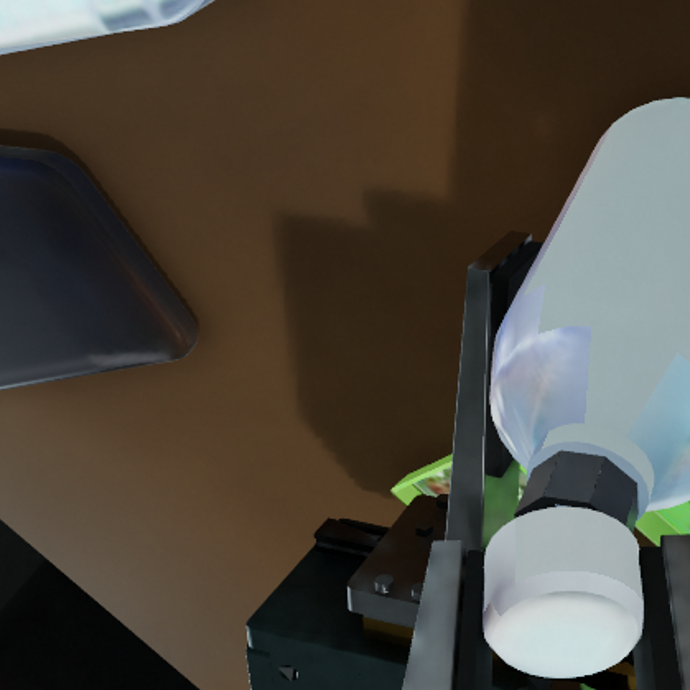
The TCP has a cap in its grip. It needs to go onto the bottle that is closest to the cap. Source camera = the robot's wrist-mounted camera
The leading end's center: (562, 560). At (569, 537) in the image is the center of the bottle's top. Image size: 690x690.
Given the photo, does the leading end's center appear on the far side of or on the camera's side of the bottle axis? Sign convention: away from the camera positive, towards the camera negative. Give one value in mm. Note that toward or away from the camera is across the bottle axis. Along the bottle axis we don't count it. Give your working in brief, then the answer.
Leading end at (562, 560), bottle at (569, 537)
Gap along the axis ≈ 3.4 mm
Pushed straight on, it lands at (569, 542)
Its miss has a component of 5.0 px away from the camera
Scale that way ≈ 4.32 px/mm
Offset = 5.0 / 4.32 = 1.2 mm
So: 1.2
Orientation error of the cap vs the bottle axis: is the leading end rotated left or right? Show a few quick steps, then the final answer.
Leading end at (562, 560)
10 mm back along its center line: (565, 618)
If it were straight, that would be at (542, 617)
The difference has a component of 21.4 px right
At about 7.5 px/mm, that's 21.4 / 7.5 = 2.9 mm
Its back end leans asin(2.9 / 10) = 17° that way, so its leading end points left
So: Left
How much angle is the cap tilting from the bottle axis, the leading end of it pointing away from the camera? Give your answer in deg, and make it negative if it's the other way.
6
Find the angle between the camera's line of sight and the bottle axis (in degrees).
52
